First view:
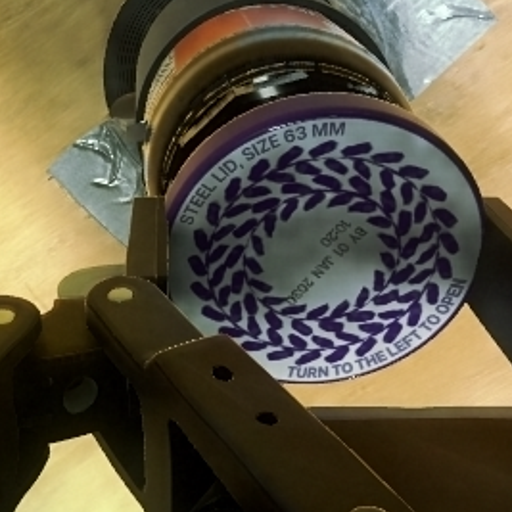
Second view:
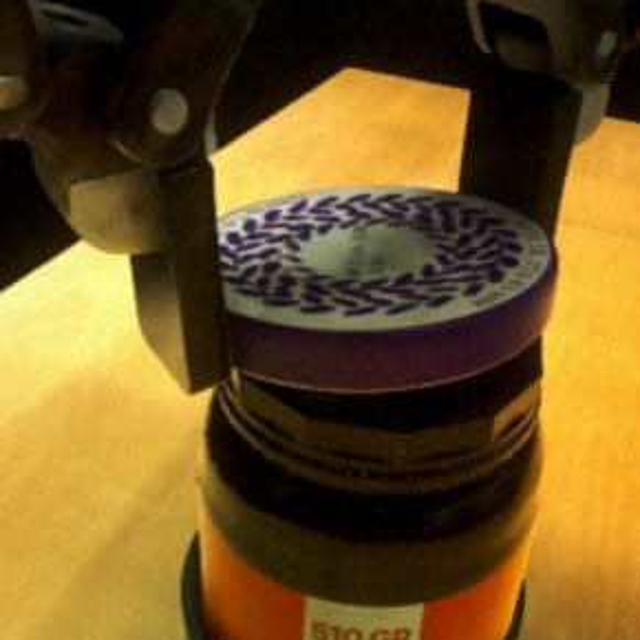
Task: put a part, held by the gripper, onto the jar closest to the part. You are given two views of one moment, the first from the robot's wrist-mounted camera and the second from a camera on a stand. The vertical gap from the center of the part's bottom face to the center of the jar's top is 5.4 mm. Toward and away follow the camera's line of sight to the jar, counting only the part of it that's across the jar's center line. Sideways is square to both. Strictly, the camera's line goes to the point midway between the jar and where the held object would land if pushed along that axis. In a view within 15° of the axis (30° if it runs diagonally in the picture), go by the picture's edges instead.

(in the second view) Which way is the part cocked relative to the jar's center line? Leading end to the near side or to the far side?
near side

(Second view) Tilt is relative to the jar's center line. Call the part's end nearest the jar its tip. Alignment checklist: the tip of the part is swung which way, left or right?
right

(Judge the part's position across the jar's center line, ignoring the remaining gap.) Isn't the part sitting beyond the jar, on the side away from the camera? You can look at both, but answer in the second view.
Yes

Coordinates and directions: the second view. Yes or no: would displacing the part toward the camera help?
Yes
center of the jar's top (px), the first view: (301, 211)
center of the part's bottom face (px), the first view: (313, 235)
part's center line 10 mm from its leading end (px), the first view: (323, 261)
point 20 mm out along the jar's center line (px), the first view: (318, 252)
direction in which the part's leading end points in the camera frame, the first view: [-0.01, -0.45, 0.89]
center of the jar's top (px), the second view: (384, 325)
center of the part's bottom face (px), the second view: (369, 295)
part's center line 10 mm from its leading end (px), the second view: (367, 243)
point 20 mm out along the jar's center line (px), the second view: (394, 227)
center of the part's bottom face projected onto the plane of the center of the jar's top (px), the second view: (367, 319)
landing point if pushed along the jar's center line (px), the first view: (308, 224)

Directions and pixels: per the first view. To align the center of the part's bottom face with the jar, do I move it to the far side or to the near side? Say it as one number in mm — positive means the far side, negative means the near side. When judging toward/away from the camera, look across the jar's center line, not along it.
-3.5

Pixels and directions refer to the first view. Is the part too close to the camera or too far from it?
Too far
